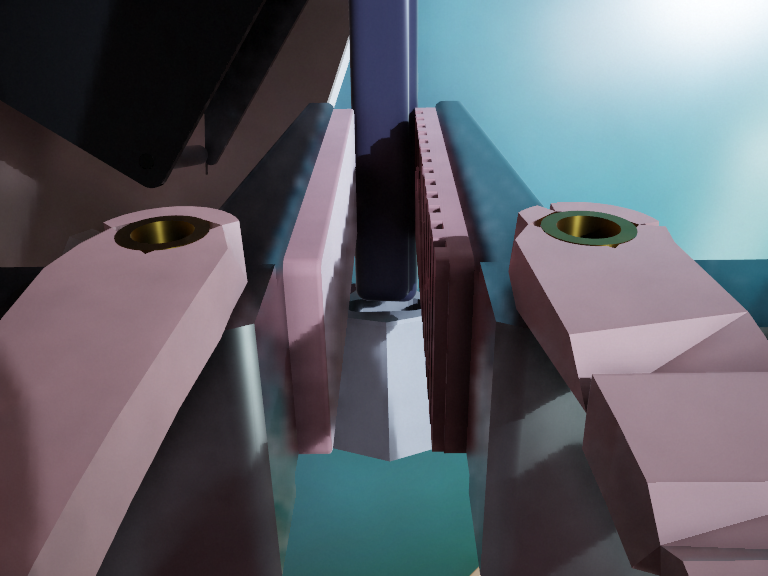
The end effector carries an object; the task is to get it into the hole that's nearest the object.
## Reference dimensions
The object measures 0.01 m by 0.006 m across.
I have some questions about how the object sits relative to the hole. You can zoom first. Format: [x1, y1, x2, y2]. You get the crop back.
[270, 100, 540, 370]
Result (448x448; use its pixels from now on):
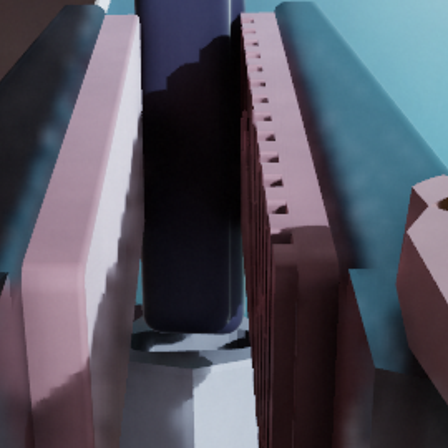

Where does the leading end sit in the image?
(194, 329)

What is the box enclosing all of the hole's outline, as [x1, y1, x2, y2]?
[127, 328, 255, 351]

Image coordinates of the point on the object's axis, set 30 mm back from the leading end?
(190, 18)

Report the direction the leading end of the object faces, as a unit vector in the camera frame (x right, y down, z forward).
[0.01, 0.96, 0.29]

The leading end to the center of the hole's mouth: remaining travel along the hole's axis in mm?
1.6 mm

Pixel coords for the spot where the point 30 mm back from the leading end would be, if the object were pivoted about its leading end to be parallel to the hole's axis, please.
(186, 18)

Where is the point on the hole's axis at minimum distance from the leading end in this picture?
(191, 324)

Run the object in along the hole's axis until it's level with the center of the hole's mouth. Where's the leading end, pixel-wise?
(194, 345)

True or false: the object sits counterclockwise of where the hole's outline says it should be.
False.

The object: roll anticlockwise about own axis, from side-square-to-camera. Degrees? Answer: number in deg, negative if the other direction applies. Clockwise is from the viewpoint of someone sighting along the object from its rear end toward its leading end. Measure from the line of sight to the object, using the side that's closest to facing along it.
-8

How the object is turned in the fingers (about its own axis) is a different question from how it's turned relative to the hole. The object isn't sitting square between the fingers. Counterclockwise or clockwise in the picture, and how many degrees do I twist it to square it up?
Counterclockwise, 7°

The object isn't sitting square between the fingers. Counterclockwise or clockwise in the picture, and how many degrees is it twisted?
Clockwise, 7°

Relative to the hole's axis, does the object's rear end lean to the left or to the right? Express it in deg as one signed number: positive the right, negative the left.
1

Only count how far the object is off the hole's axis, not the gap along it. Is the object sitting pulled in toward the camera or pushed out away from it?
Pulled in toward the camera, 2.3 mm.

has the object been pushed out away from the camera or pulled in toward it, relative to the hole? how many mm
pulled in toward the camera, 2.3 mm

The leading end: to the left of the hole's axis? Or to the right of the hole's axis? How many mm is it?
right, 0.3 mm

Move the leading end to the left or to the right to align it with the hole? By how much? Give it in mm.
left, 0.3 mm

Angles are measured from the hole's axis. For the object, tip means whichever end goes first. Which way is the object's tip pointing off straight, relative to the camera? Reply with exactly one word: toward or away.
away

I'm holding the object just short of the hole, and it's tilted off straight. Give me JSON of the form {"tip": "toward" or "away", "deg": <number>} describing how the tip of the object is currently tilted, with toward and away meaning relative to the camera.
{"tip": "away", "deg": 5}

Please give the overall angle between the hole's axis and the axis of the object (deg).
5°
